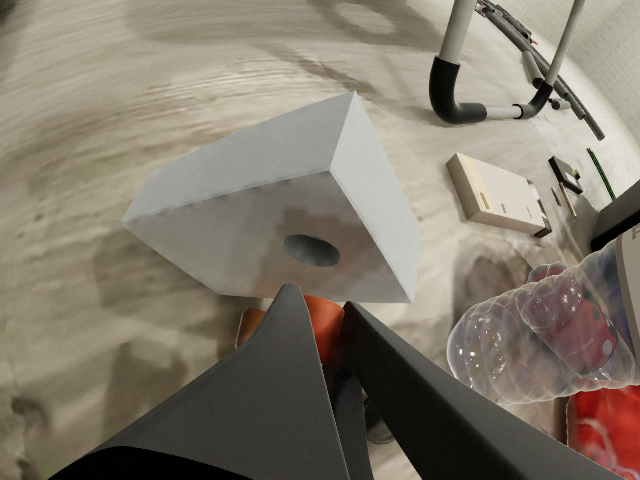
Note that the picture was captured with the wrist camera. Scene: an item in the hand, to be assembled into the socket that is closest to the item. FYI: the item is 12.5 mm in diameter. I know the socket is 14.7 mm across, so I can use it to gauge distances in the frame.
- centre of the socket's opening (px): (310, 251)
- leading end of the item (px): (319, 302)
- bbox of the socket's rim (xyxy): [281, 234, 341, 266]
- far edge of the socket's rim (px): (308, 264)
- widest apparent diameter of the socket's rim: 62 px
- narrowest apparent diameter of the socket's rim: 28 px
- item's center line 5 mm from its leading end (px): (313, 323)
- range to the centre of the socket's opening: 7.4 cm
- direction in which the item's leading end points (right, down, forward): [0.25, -0.87, 0.42]
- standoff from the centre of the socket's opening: 11.2 mm
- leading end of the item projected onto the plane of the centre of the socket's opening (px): (330, 260)
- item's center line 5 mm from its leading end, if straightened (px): (313, 323)

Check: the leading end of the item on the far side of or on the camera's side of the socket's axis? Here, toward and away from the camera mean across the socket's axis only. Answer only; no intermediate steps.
far side

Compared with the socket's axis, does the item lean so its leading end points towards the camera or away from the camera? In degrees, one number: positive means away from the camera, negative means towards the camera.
-5

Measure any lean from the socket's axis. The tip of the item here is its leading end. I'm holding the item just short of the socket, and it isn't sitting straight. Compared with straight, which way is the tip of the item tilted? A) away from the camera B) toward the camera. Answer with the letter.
B
